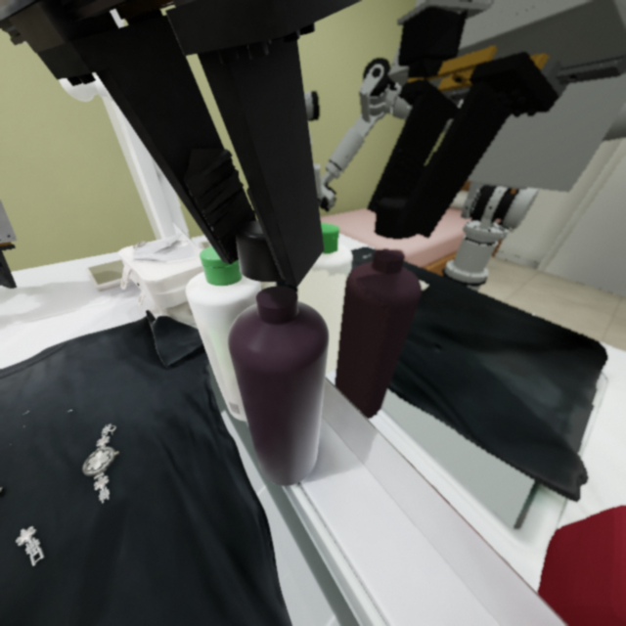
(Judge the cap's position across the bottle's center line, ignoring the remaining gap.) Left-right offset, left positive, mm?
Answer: 2.2 mm
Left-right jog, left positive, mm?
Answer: -2.2 mm
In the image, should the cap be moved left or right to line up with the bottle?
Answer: Right
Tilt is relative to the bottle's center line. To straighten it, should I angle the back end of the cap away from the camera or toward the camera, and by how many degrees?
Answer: Toward the camera, 3 degrees
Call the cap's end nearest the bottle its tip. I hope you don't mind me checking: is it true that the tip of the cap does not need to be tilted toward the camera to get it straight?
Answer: Yes
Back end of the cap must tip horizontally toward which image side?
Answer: Left
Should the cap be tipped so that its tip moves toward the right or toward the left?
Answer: Its tip should move toward the right.
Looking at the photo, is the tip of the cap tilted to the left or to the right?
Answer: To the left.
